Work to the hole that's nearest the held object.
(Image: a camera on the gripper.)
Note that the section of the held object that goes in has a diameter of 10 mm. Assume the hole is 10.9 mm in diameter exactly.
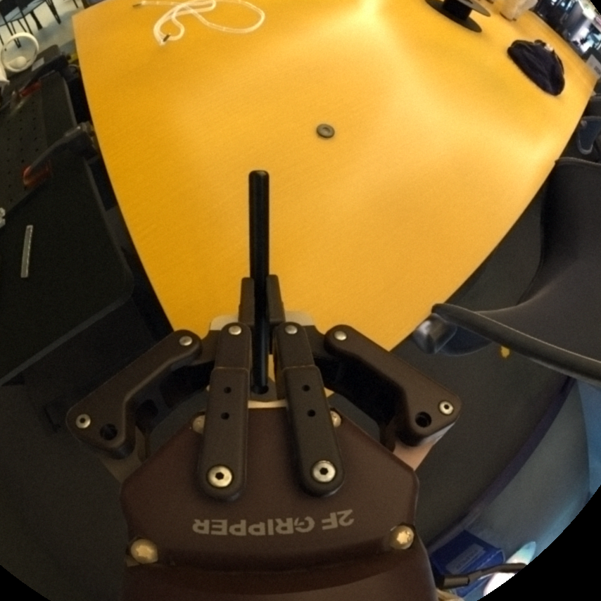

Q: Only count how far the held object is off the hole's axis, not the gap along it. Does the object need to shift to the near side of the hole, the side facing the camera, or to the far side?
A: near
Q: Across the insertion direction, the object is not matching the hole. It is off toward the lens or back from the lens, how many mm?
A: Back from the lens, 3 mm.
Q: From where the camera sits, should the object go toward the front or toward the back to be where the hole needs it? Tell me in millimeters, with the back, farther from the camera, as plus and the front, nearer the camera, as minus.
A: -3 mm
